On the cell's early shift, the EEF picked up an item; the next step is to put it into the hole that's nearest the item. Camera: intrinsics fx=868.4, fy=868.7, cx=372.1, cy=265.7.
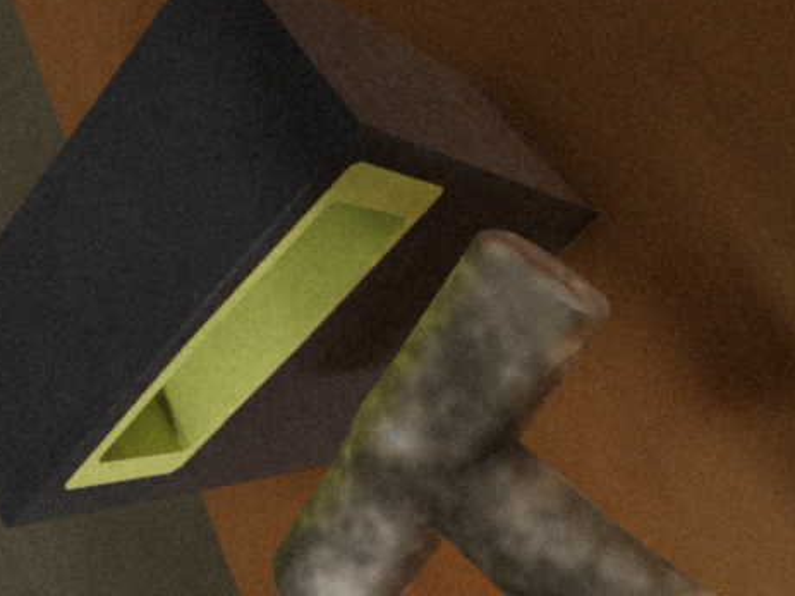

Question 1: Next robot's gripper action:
Tilt the item's back end 14.0° to the left, pivoting on its leading end. Shift the item 12.5 mm to the left and 6.2 mm away from the viewer. Then push it straight in.
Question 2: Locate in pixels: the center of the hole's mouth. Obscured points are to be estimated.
(249, 343)
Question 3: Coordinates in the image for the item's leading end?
(376, 394)
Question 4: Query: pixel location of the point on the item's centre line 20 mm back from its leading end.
(478, 485)
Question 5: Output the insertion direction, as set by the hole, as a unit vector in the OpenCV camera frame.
[-0.53, -0.74, 0.42]
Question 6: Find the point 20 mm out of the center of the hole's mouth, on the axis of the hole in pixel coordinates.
(309, 443)
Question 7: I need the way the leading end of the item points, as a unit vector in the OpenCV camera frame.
[-0.71, -0.58, 0.40]
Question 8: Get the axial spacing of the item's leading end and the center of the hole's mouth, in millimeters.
21.4
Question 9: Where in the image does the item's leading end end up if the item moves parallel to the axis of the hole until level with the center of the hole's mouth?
(305, 288)
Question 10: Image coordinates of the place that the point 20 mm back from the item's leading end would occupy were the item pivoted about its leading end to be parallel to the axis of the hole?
(452, 508)
